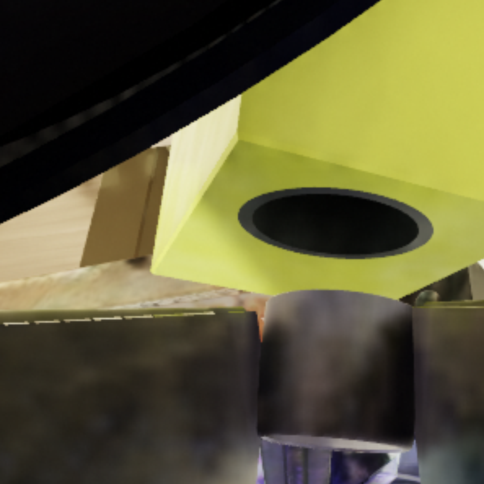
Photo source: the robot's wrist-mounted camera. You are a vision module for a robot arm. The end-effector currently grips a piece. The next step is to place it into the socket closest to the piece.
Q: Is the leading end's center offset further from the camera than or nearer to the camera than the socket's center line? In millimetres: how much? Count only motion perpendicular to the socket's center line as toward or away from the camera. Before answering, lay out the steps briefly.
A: Leading end at [343, 311], socket at [335, 227]
Gap along the axis ≈ 8.3 mm
Pushed straight in, it lands at [348, 244]
Its miss has a component of 15.3 px further from the camera
Scale that way ≈ 2.98 px/mm
Offset = 15.3 / 2.98 = 5.1 mm
Final answer: Further, 5.1 mm
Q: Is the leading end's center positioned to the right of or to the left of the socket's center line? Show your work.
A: Leading end at [343, 311], socket at [335, 227]
Gap along the axis ≈ 8.3 mm
Pushed straight in, it lands at [348, 244]
Its miss has a component of 14.7 px to the right
Scale that way ≈ 8.64 px/mm
Offset = 14.7 / 8.64 = 1.7 mm
Final answer: Right
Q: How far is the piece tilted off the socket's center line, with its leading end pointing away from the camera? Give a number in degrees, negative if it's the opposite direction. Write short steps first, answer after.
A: If it were straight, the piece would be seen about 76° from end-on
It's seen about 75° from end-on
Its rear end leans 76 - 75 = 1° nearer to the camera, so its leading end points further from the camera
Final answer: +1
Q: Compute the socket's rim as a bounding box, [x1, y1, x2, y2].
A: [252, 193, 418, 254]
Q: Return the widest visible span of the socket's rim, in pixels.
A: 167 px
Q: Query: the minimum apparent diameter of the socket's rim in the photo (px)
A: 60 px
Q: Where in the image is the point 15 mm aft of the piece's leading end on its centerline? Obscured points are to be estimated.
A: [331, 444]
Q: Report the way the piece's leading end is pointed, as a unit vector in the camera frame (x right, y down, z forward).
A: [0.09, -0.94, 0.32]
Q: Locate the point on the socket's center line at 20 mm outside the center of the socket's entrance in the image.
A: [320, 407]
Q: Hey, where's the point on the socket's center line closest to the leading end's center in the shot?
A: [329, 299]
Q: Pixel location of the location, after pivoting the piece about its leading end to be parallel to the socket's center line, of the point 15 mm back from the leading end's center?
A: [333, 444]
